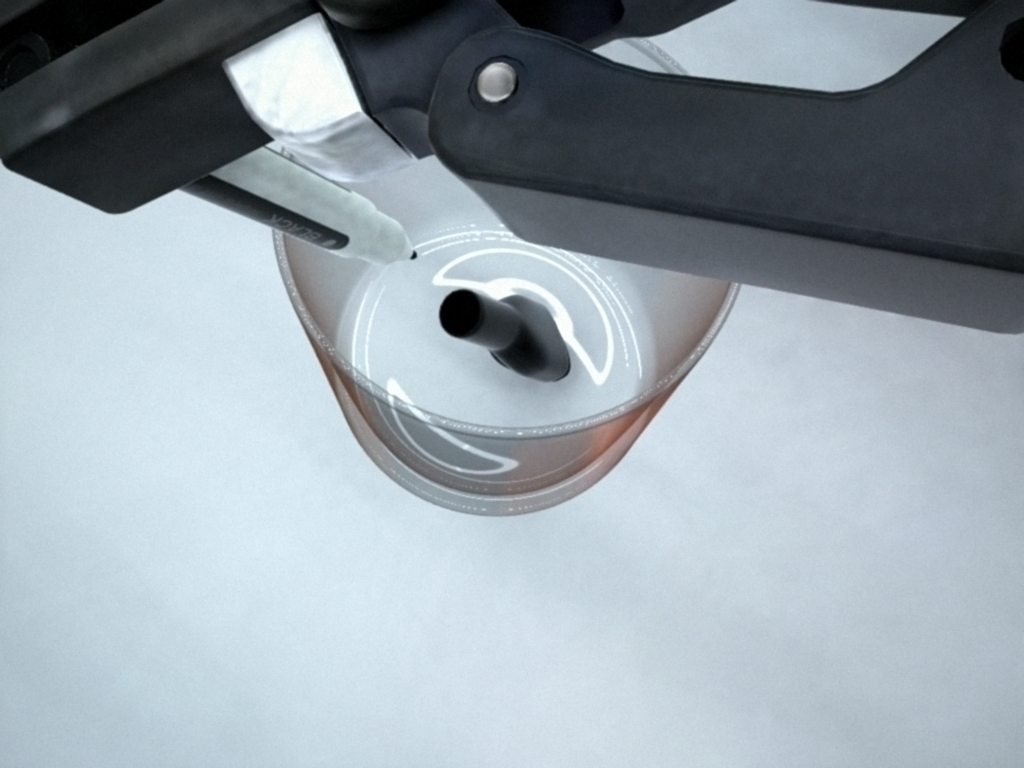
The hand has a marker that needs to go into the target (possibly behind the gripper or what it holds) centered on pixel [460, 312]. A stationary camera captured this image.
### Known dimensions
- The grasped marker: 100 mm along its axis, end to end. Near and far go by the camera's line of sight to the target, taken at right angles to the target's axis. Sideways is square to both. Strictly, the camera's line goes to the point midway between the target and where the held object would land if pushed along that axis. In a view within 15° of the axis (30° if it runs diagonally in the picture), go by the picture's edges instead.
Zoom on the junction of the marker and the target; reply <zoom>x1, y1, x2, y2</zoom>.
<zoom>350, 150, 580, 380</zoom>
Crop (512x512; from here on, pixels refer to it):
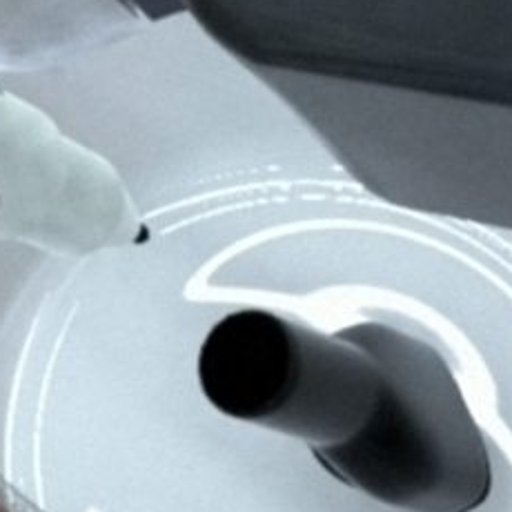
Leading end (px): (150, 238)
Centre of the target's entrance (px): (245, 362)
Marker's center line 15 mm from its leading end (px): (69, 201)
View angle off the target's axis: 28.4°
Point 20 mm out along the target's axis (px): (138, 324)
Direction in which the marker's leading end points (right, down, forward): [0.35, 0.09, 0.93]
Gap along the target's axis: 17 mm
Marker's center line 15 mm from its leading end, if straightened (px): (59, 200)
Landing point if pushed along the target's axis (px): (241, 277)
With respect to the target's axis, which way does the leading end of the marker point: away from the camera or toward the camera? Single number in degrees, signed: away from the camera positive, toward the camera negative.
3.7
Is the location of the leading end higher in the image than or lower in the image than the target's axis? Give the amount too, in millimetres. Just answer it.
7 mm higher
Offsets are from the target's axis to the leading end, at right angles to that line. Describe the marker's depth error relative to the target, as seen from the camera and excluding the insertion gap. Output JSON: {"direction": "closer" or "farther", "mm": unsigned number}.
{"direction": "farther", "mm": 4}
